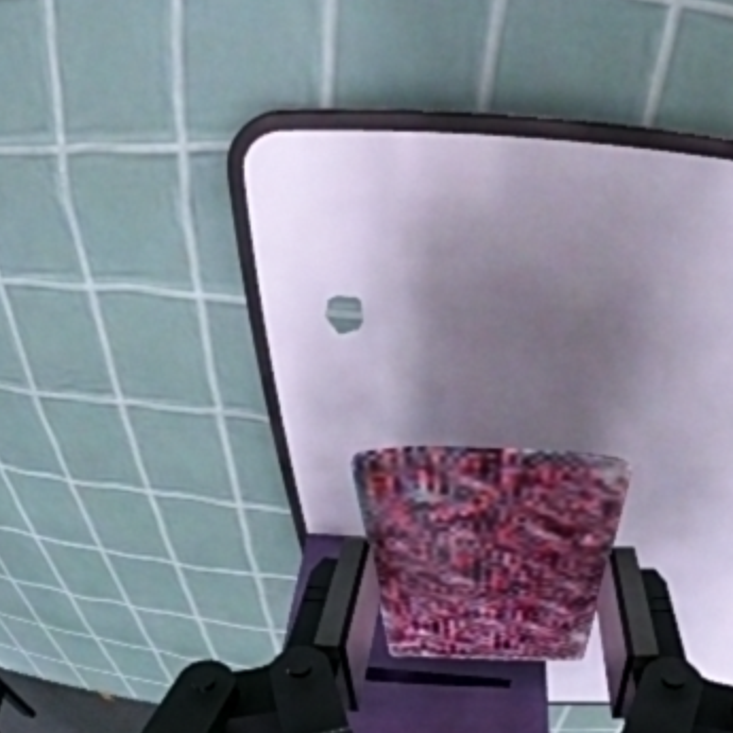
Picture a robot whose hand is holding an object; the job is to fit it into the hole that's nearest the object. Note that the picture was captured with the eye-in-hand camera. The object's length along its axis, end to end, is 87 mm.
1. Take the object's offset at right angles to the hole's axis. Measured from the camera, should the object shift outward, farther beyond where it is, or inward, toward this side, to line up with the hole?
Outward
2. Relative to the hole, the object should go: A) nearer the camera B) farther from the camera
B
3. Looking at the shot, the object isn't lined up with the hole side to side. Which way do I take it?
Left
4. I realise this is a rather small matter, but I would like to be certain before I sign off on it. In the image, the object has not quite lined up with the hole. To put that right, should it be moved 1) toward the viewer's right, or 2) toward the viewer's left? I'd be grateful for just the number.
2
